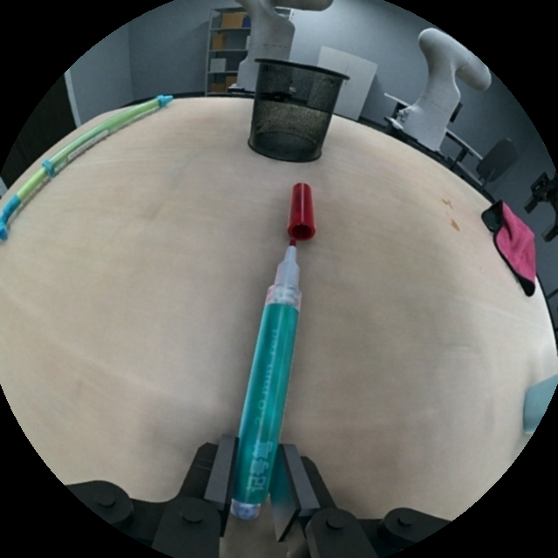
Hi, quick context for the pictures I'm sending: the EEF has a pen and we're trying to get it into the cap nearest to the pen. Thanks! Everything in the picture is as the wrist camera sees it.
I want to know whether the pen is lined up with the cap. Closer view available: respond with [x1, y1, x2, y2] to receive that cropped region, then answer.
[240, 200, 340, 300]
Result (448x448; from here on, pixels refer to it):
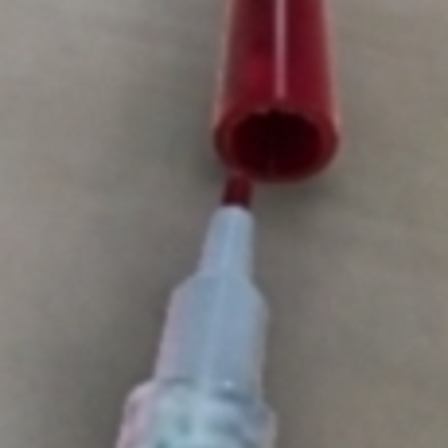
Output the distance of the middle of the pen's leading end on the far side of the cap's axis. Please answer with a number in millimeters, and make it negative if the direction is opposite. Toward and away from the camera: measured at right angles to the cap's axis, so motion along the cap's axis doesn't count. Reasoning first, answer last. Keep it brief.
Leading end at (240, 178), cap at (275, 144)
Gap along the axis ≈ 6.8 mm
Pushed straight in, it lands at (242, 139)
Its miss has a component of 3.5 px to the near side
Scale that way ≈ 5.22 px/mm
Offset = 3.5 / 5.22 = 0.7 mm
So: -0.7
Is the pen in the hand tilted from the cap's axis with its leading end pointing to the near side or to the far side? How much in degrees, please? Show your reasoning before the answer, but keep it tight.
If it were straight, the pen would be seen about 48° from end-on
It's seen about 47° from end-on
Its rear end leans 48 - 47 = 1° to the near side, so its leading end points to the far side
So: Far side, 1°
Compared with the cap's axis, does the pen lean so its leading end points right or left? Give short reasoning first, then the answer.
Leading end at (240, 178)
30 mm back along its center line: (207, 380)
If it were straight, that would be at (229, 386)
The difference has a component of 22.4 px left
At about 9.24 px/mm, that's 22.4 / 9.24 = 2.4 mm
Its rear end leans asin(2.4 / 30) = 5° that way, so its leading end points right
So: Right
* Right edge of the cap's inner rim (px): (322, 146)
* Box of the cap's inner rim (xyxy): [228, 110, 322, 175]
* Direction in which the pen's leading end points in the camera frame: [0.16, -0.84, 0.52]
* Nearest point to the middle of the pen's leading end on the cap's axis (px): (275, 182)
